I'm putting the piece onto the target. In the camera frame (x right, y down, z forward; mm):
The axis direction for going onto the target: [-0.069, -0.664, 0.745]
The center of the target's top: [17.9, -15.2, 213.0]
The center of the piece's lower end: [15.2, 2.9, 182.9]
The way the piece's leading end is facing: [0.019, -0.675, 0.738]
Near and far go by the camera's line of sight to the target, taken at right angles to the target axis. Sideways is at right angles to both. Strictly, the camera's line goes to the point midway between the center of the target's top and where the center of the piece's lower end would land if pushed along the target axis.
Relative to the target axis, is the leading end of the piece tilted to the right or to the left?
right

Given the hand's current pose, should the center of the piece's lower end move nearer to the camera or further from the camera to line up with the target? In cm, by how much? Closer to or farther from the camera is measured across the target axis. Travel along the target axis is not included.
further, 0.75 cm

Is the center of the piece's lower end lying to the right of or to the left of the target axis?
left
